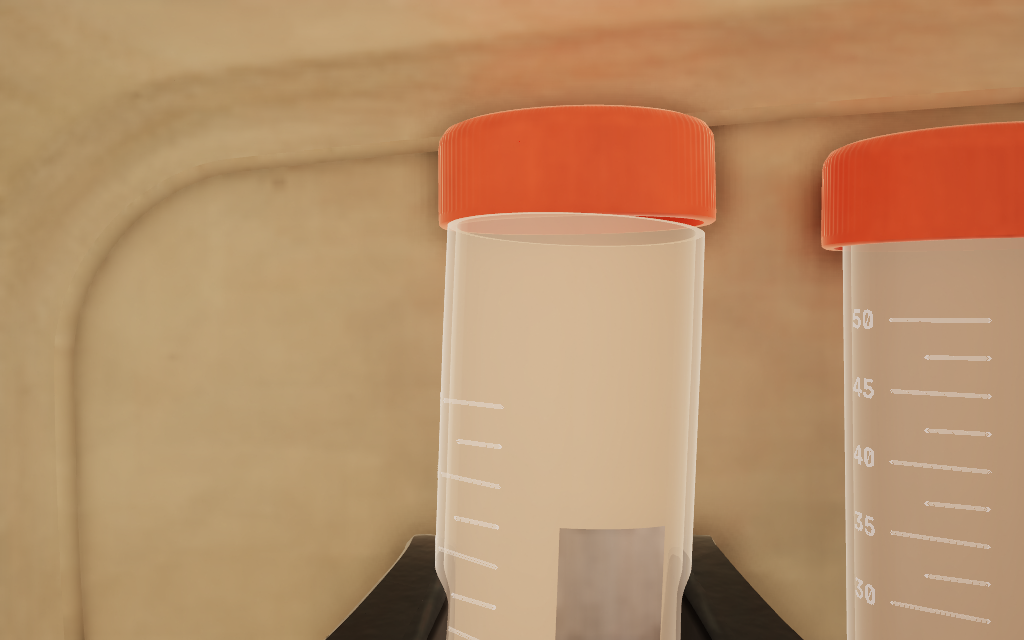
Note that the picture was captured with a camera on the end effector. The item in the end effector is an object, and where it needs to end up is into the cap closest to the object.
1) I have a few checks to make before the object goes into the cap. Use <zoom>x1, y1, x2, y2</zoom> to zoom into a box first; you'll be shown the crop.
<zoom>330, 60, 910, 640</zoom>
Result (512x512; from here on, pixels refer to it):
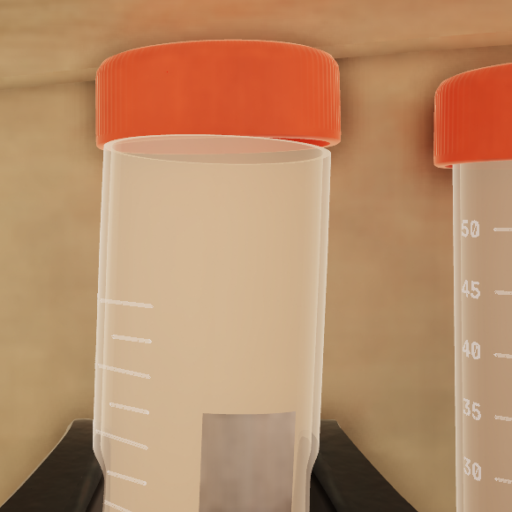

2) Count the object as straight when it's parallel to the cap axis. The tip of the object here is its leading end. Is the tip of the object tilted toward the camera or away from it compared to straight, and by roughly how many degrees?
Away from the camera, 4°

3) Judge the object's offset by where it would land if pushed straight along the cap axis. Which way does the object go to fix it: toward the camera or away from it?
Away from the camera, 10.1 mm.

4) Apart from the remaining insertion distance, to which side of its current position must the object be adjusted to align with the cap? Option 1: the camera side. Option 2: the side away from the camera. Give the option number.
2

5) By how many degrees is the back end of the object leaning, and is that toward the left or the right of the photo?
3°, toward the left.

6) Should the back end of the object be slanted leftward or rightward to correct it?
It should be slanted rightward.
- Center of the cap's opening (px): (217, 146)
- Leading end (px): (216, 151)
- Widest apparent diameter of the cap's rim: 224 px
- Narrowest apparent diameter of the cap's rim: 16 px
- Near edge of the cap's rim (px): (217, 137)
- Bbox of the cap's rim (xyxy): [106, 137, 330, 153]
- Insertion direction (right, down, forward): [-0.02, -1.00, -0.03]
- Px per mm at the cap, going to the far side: 0.5
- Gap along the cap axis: 1.3 mm
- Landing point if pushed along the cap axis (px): (216, 141)
